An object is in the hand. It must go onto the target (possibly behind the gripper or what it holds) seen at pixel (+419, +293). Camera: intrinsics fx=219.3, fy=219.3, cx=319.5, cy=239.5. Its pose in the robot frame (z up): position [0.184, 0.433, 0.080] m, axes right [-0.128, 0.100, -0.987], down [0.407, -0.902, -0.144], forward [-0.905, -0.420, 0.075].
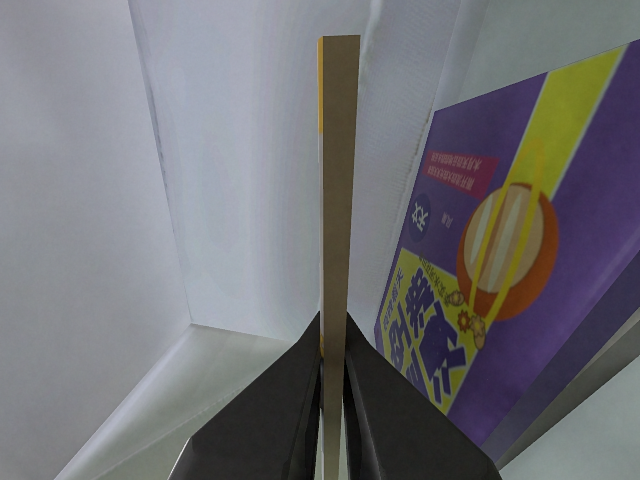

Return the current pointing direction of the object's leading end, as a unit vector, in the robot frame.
[-0.07, 0.11, -0.99]
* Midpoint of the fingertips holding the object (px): (333, 320)
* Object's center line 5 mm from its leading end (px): (331, 286)
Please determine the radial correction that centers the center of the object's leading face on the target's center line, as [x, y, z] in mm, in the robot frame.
[8.2, 9.9, 0.0]
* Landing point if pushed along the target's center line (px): (411, 298)
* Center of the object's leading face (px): (338, 286)
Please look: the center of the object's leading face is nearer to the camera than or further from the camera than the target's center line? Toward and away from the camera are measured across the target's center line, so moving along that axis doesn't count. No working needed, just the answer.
Further
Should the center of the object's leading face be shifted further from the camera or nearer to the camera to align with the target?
Nearer
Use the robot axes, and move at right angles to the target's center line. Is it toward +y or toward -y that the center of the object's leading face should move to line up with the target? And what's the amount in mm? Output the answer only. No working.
+y, 9.9 mm
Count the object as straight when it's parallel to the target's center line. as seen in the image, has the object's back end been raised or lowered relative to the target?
it's been lowered.
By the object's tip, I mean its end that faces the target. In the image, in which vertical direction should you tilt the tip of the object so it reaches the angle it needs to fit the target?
Down
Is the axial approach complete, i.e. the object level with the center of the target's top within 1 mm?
No
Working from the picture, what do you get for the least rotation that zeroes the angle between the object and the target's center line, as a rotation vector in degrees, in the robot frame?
[-6, -4, 0]
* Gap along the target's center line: 48.8 mm
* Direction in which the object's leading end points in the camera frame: [1.00, 0.02, -0.06]
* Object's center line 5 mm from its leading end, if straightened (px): (331, 285)
